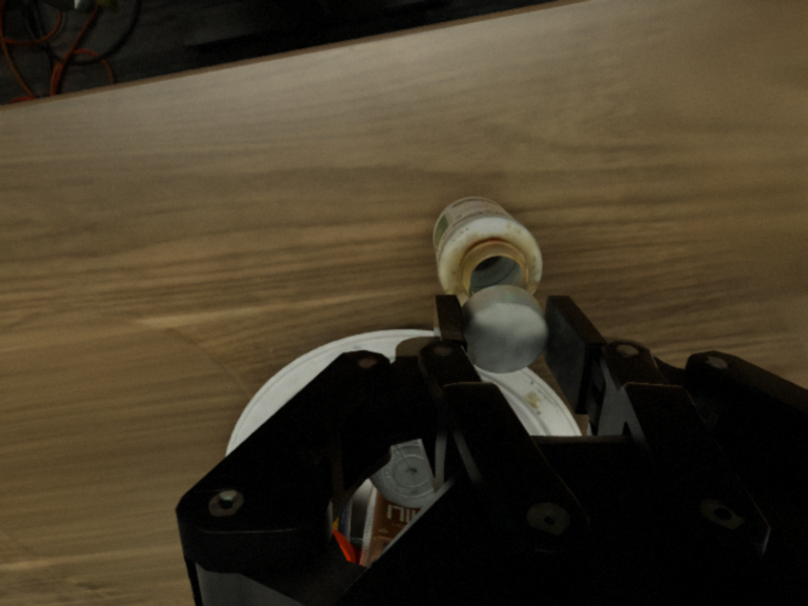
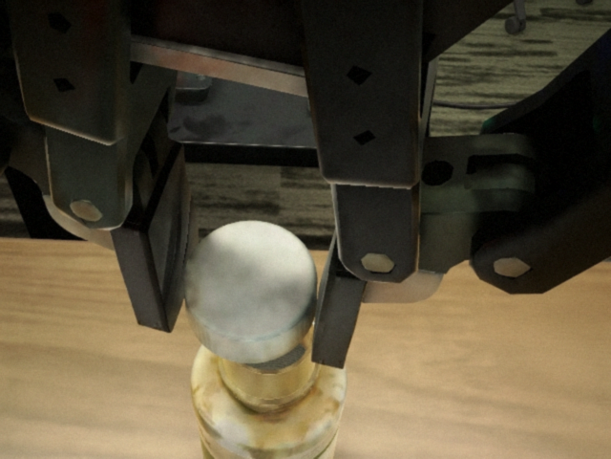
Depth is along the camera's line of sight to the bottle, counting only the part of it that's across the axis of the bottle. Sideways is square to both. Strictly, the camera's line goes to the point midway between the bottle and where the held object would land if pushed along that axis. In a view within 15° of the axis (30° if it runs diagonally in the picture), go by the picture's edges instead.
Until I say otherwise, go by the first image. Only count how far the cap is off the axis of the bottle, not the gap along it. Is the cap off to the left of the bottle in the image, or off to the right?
It's off to the left.

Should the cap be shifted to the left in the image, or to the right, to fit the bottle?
It should be shifted to the right.

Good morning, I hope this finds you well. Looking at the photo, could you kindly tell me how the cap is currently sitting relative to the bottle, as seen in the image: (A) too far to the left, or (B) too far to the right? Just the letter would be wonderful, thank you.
A

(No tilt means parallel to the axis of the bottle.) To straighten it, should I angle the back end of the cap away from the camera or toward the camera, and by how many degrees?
Toward the camera, 11 degrees

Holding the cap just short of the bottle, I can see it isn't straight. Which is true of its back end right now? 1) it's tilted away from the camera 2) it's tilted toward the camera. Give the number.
1

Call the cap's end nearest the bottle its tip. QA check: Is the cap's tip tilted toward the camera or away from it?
The tip is tilted 11° toward the camera.

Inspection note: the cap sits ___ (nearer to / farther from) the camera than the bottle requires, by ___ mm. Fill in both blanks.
Farther from, 5 mm

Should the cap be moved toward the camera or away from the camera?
toward the camera
